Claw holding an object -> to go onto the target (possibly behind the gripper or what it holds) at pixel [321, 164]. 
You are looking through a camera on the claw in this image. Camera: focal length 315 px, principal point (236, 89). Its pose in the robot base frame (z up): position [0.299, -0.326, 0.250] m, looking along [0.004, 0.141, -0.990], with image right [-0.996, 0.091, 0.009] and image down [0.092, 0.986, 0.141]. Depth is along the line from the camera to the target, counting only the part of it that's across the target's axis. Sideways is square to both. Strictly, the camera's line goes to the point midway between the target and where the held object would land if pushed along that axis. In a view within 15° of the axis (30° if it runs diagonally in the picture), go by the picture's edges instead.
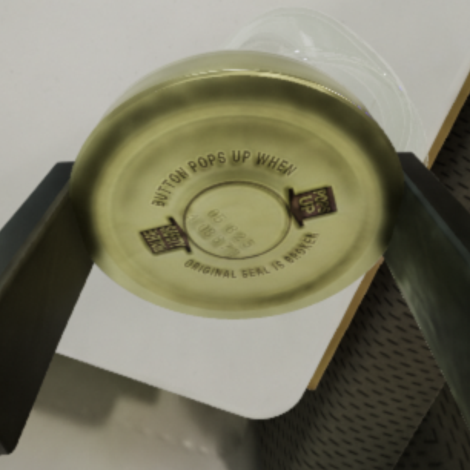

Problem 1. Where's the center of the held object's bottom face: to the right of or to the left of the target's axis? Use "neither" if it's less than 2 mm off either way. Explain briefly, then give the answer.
Leading end at (236, 185), target at (321, 164)
Gap along the axis ≈ 10.3 mm
Pushed straight on, it lands at (236, 168)
Its miss has a component of 80.7 px to the left
Scale that way ≈ 3.85 px/mm
Offset = 80.7 / 3.85 = 21.0 mm
Answer: left

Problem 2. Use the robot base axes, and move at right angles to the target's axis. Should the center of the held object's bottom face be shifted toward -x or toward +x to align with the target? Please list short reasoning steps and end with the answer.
Move to the right ≈ 21.0 mm, along [-0.97, -0.26, 0.00]
Move away from the viewer ≈ 6.9 mm, along [-0.26, 0.97, 0.00]
x: 21.0 × -0.97 + 6.9 × -0.26 = -22.2 mm
Answer: -x

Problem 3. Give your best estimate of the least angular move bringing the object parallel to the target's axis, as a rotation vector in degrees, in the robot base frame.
[17, -1, 0]

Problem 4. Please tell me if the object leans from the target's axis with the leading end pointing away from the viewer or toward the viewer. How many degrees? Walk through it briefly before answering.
If it were straight, the object would be seen about 25° from end-on
It's seen about 42° from end-on
Its back end leans 42 - 25 = 17° away from the viewer, so its leading end points toward the viewer
Answer: 17 degrees toward

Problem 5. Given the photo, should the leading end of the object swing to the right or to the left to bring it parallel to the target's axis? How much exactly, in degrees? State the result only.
6 degrees left

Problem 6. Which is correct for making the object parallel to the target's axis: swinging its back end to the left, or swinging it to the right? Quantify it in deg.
6 degrees right

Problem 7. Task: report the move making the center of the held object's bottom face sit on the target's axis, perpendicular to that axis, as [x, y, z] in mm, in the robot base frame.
[-22.1, 1.1, 0.0]

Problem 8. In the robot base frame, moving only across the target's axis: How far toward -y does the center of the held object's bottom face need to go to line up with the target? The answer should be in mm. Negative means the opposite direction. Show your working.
Move to the right ≈ 21.0 mm, along [-0.97, -0.26, 0.00]
Move away from the viewer ≈ 6.9 mm, along [-0.26, 0.97, 0.00]
y: 21.0 × -0.26 + 6.9 × 0.97 = 1.2 mm
Answer: -1.2
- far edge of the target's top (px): (354, 258)
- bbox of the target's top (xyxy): [213, 56, 429, 263]
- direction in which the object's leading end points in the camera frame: [-0.02, -0.43, 0.90]
